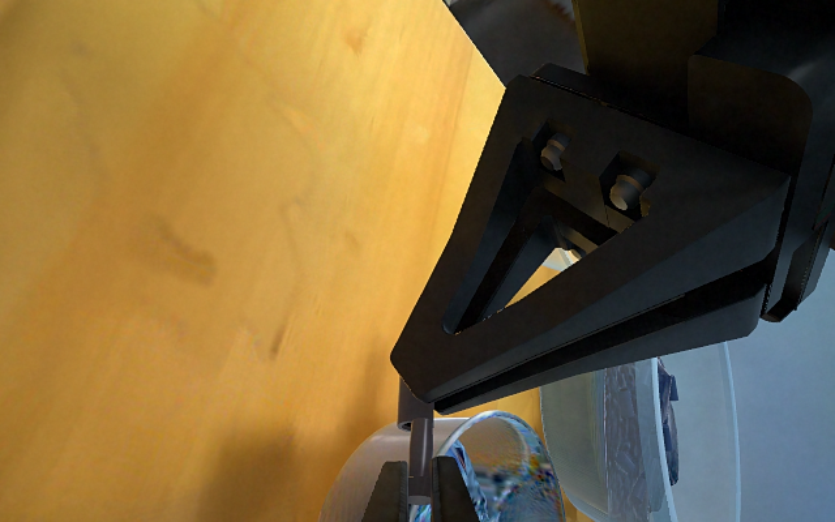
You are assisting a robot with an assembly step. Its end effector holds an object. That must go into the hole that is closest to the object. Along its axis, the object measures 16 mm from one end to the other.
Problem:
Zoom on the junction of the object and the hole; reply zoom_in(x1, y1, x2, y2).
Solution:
zoom_in(340, 372, 490, 522)
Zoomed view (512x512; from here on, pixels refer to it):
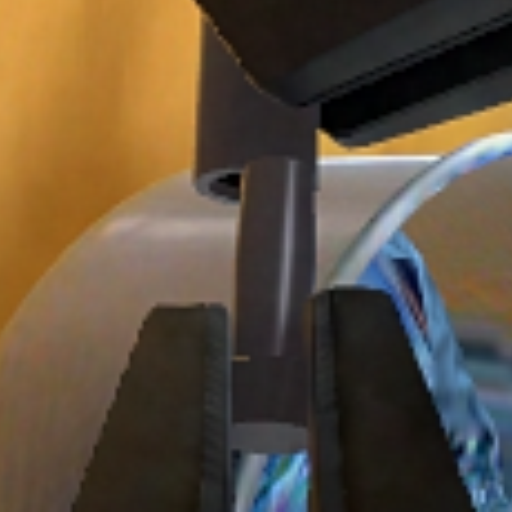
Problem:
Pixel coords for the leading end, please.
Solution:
(279, 171)
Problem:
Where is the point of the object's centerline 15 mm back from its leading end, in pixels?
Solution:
(268, 420)
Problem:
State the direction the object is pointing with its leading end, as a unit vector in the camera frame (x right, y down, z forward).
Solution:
[0.05, -0.74, 0.67]
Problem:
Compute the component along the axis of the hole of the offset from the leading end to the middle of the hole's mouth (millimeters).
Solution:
0.9 mm
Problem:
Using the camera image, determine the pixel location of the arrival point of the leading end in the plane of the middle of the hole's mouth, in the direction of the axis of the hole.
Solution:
(279, 157)
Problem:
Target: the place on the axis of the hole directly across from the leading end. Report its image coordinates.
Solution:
(255, 200)
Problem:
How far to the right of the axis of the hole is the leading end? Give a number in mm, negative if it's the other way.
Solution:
1.5
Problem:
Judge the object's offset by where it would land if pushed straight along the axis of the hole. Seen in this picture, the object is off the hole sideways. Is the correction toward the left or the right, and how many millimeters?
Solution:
Toward the left, 1.5 mm
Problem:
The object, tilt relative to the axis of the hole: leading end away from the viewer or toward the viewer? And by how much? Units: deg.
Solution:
away, 5°
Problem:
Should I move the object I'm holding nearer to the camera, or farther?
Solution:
I should move it farther.
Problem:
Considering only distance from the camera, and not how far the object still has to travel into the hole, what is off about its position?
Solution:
It is too close to the camera
